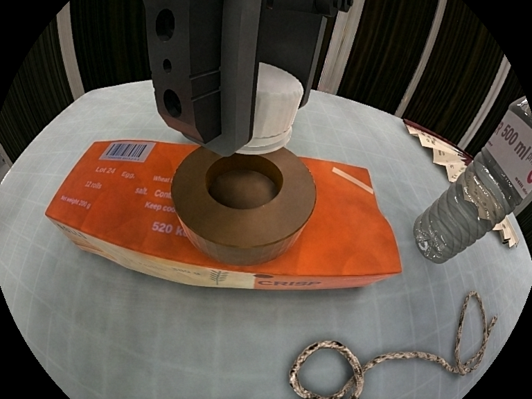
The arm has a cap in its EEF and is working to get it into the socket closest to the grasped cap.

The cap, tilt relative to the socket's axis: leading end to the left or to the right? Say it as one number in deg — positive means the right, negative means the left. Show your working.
Leading end at (247, 124)
10 mm back along its center line: (253, 98)
If it were straight, that would be at (249, 97)
The difference has a component of 3.8 px to the right
At about 3.22 px/mm, that's 3.8 / 3.22 = 1.2 mm
Its tail end leans asin(1.2 / 10) = 7° that way, so its leading end points to the left
Answer: -7
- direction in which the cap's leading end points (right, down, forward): [-0.25, 0.54, 0.80]
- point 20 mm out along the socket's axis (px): (247, 139)
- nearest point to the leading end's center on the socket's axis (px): (249, 124)
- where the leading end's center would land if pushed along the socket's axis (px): (243, 177)
